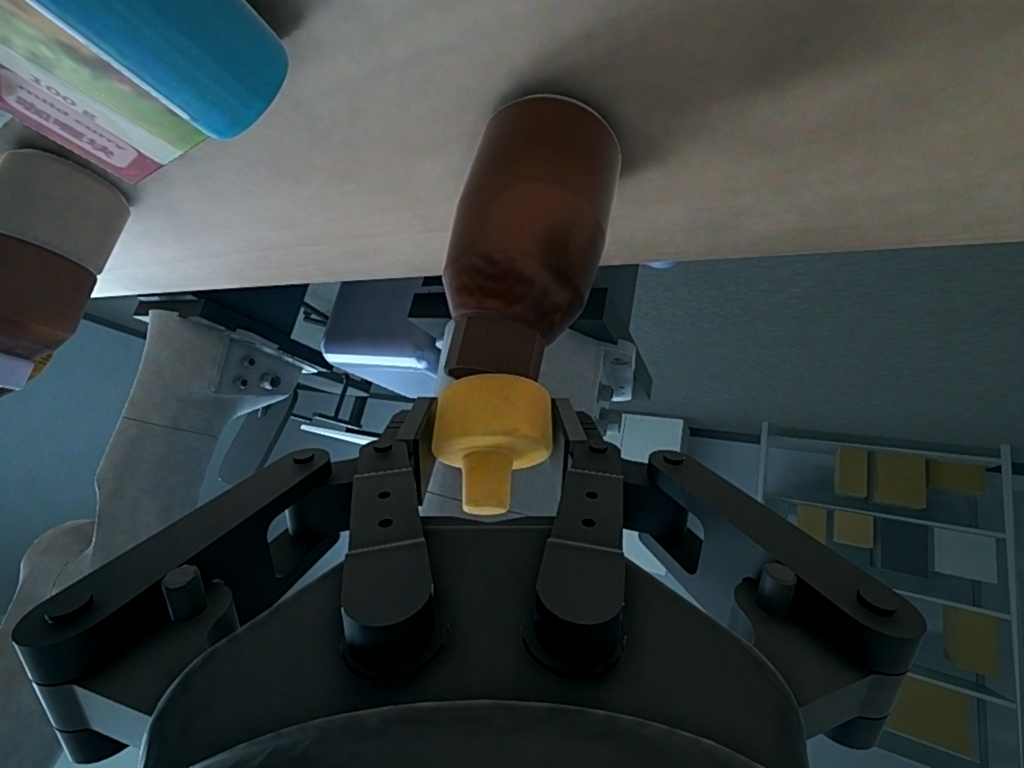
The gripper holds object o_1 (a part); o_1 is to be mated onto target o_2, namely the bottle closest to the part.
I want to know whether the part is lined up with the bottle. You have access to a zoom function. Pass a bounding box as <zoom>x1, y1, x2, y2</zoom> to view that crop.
<zoom>390, 280, 640, 530</zoom>
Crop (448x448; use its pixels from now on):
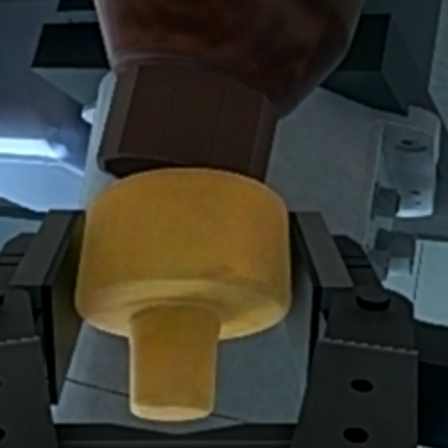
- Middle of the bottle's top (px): (178, 182)
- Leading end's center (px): (187, 212)
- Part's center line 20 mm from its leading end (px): (187, 307)
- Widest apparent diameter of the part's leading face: 199 px
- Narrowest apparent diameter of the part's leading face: 84 px
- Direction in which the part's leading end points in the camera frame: [-0.01, -0.89, 0.45]
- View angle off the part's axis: 65°
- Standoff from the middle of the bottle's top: 0.0061 m
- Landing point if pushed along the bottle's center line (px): (194, 183)
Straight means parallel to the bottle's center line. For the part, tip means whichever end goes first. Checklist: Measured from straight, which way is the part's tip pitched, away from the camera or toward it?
The tip is pitched 15° away from the camera.
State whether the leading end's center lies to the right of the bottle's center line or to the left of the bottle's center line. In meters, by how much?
Right, 0.0033 m
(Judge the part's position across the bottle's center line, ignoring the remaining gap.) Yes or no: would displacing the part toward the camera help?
No
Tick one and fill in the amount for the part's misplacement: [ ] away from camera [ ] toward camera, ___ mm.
Toward camera, 2.8 mm
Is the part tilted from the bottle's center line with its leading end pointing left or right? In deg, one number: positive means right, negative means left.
-11
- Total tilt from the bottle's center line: 18°
